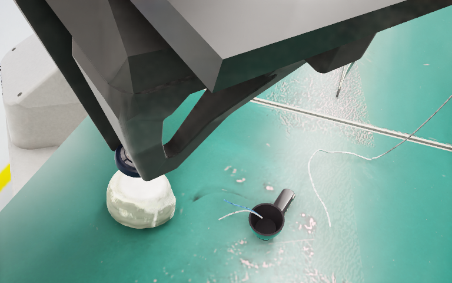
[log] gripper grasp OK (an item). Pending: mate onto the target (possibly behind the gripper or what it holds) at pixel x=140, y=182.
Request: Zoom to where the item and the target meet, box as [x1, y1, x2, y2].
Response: [80, 120, 190, 230]
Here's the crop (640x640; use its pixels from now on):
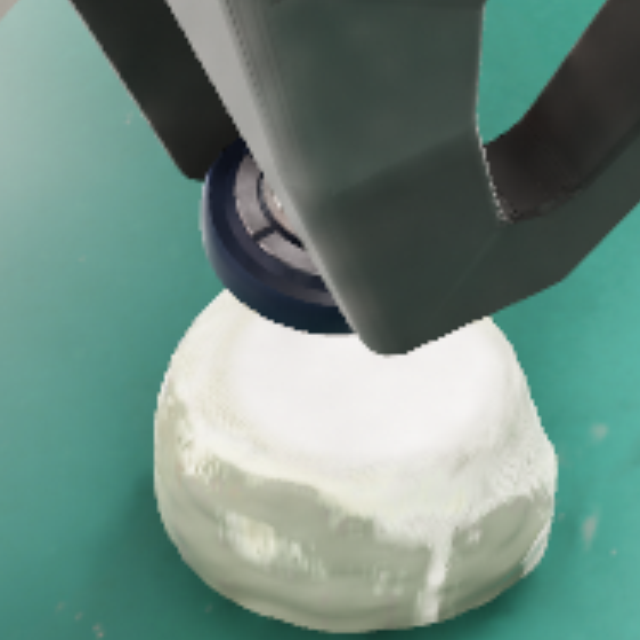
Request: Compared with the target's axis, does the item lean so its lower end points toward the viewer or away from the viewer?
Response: Away
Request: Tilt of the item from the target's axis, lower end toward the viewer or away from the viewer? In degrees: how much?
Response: Away, 12°
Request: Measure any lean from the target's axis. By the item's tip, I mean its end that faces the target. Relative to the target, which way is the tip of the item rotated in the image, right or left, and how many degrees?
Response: Left, 7 degrees
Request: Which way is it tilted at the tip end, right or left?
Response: left
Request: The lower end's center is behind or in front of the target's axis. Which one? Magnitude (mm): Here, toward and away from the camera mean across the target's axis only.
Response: In front, 1 mm
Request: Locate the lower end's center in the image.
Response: (329,232)
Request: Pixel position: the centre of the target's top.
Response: (349,361)
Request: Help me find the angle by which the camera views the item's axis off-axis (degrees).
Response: 38°
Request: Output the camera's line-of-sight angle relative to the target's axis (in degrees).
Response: 46°
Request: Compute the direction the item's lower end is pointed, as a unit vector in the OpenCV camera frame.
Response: [-0.27, 0.63, 0.73]
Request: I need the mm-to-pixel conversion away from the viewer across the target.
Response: 10.6
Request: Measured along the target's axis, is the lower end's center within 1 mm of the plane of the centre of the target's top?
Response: No
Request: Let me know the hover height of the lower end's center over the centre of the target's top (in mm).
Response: 12 mm
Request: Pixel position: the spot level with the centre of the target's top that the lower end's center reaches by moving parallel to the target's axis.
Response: (328,374)
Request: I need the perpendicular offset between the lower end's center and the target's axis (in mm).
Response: 2 mm
